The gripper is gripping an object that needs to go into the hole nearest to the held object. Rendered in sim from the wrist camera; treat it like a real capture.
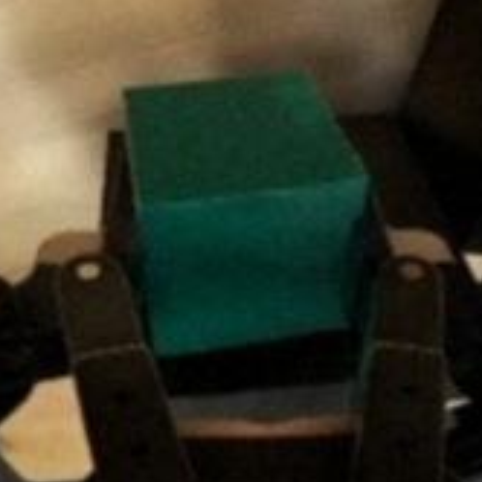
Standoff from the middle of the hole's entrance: 2 mm
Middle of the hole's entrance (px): [313, 278]
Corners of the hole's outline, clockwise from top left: [213, 226], [378, 212], [427, 334], [229, 358]
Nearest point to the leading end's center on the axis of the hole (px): [313, 273]
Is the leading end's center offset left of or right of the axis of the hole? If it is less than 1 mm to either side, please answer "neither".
Left
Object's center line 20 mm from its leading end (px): [235, 220]
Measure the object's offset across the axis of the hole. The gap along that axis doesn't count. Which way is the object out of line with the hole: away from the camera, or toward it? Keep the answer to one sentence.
It is out of line toward the camera.
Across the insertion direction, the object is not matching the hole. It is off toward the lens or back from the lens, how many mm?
Toward the lens, 3 mm.
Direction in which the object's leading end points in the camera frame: [0.01, 0.87, 0.49]
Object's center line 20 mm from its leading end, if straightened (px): [234, 221]
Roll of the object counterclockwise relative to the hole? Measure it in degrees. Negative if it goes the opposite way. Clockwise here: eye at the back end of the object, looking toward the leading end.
6
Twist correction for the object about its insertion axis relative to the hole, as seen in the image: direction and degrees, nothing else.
clockwise 6°
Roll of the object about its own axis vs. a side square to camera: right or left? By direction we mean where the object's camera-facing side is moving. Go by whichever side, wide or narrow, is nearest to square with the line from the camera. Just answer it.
Right
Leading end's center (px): [235, 280]
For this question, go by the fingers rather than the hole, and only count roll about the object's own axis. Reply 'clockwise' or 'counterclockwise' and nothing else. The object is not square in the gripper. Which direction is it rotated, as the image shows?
counterclockwise
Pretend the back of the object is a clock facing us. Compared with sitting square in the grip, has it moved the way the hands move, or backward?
It has moved backward, 9°.
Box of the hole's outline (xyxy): [213, 212, 427, 358]
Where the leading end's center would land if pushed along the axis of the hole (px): [235, 284]
